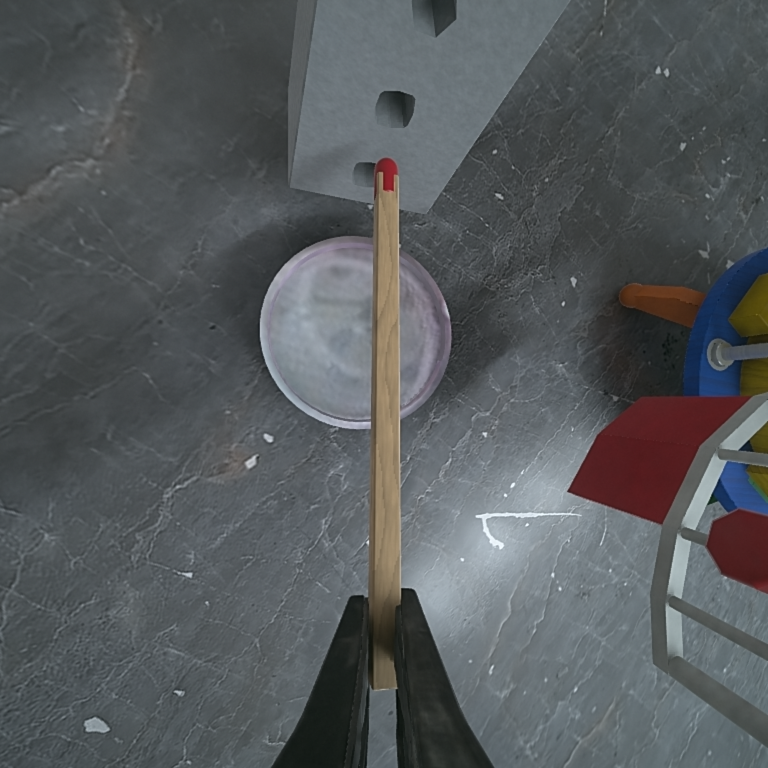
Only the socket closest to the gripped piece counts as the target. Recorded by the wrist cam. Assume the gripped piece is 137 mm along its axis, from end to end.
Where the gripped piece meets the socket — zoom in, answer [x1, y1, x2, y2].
[250, 40, 490, 280]
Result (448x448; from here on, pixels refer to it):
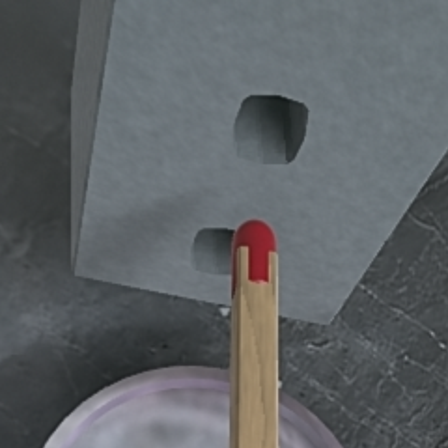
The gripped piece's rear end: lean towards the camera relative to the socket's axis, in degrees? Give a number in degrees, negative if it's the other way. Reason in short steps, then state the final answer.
If it were straight, the gripped piece would be seen about 46° from end-on
It's seen about 44° from end-on
Its rear end leans 46 - 44 = 2° closer to the camera, so its leading end points farther from the camera
So: 2
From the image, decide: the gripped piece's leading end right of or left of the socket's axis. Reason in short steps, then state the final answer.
Leading end at [254, 227], socket at [269, 131]
Gap along the axis ≈ 18.1 mm
Pushed straight in, it lands at [248, 138]
Its miss has a component of 22.0 px left
Scale that way ≈ 5.91 px/mm
Offset = 22.0 / 5.91 = 3.7 mm
So: Left
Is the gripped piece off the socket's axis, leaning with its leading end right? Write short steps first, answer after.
Leading end at [254, 227]
30 mm back along its center line: [253, 386]
If it were straight, that would be at [265, 388]
The difference has a component of 11.8 px left
At about 6.49 px/mm, that's 11.8 / 6.49 = 1.8 mm
Its rear end leans asin(1.8 / 30) = 3° that way, so its leading end points right
So: Yes
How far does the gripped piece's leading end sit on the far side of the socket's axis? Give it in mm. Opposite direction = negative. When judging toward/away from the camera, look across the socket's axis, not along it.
0.7
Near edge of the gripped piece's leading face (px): [252, 211]
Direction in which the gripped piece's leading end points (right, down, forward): [0.01, -0.97, 0.26]
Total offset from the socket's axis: 3.8 mm
